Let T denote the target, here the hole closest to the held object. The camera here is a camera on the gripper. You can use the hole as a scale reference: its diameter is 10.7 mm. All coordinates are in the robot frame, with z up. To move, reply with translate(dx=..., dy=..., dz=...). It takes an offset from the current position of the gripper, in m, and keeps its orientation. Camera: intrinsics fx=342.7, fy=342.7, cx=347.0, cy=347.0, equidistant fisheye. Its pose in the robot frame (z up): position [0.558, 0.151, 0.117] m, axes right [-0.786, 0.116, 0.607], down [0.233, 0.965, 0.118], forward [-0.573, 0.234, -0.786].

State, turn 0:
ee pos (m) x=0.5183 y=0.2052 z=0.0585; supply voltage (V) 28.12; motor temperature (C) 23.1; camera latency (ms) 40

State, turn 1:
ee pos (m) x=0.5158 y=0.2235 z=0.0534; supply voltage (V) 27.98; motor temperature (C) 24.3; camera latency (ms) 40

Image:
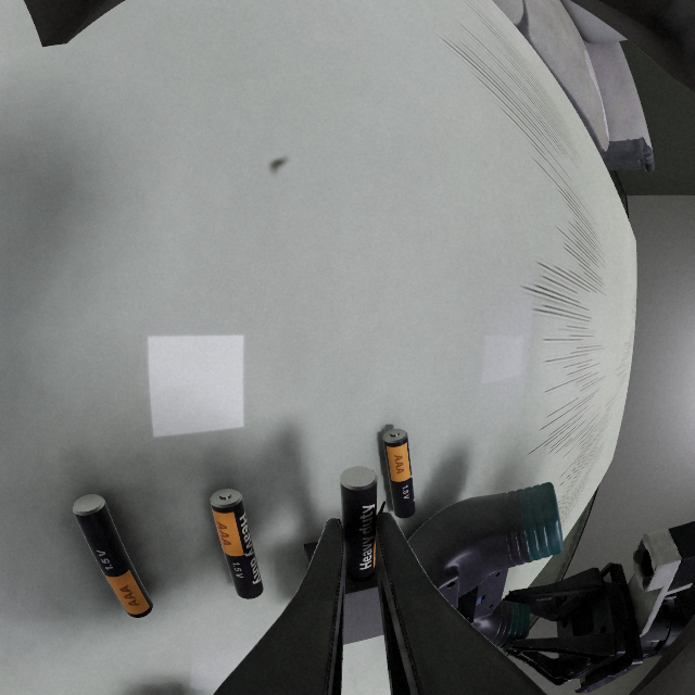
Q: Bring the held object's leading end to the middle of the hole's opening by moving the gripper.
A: translate(dx=0.0003, dy=0.0013, dz=0.0002)
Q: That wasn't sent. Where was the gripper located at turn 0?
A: x=0.5183 y=0.2052 z=0.0585
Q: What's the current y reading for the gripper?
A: 0.2235 m
